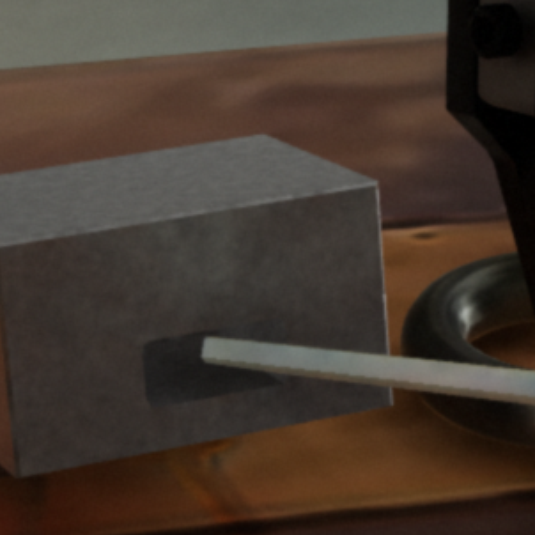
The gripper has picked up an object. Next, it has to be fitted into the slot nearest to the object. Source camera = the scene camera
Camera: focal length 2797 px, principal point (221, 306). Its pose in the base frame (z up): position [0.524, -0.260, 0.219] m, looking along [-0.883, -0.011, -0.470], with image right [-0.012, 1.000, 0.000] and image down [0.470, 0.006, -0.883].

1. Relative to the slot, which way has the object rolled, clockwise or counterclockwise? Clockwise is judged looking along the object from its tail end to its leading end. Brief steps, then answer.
Across its leading end, its midline runs from (224, 365) to (228, 340)
Matched to the slot, that would run from (228, 365) to (225, 340)
So it's rolled about 19° clockwise
Answer: Clockwise

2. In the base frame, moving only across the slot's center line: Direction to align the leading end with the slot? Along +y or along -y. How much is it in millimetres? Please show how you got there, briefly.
Move right ≈ 0.2 mm, along [-0.36, 0.93, -0.09]
Move down in the image ≈ 2.4 mm, along [0.26, 0.00, -0.97]
y: 0.2 × 0.93 + 2.4 × 0.0 = 0.2 mm
Answer: +y, 0.2 mm

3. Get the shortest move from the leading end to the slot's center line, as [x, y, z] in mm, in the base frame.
[0.5, 0.2, -2.3]

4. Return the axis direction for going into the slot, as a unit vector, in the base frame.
[-0.90, -0.37, -0.24]

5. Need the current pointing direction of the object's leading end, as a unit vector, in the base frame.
[-0.76, -0.54, -0.35]

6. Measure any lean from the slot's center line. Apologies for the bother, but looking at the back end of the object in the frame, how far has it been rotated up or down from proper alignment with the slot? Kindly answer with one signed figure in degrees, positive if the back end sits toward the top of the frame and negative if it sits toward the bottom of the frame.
+8°

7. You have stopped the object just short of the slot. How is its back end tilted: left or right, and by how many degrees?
Right, 11°

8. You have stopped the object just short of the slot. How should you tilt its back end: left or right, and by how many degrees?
Left, 11°

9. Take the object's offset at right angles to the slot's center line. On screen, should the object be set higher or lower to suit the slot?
lower

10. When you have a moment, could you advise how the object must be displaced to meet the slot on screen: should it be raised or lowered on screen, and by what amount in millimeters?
Lowered, 2.4 mm
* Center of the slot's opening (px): (216, 362)
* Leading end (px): (226, 352)
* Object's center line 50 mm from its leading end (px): (454, 379)
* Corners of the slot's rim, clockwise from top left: (141, 342), (285, 316), (290, 382), (147, 409)
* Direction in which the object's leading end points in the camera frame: [-0.53, -0.05, 0.84]
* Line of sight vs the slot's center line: 25°
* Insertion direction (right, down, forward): [-0.36, -0.21, 0.91]
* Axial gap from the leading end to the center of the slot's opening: 4.3 mm
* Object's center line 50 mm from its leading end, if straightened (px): (382, 449)
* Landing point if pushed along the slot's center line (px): (215, 345)
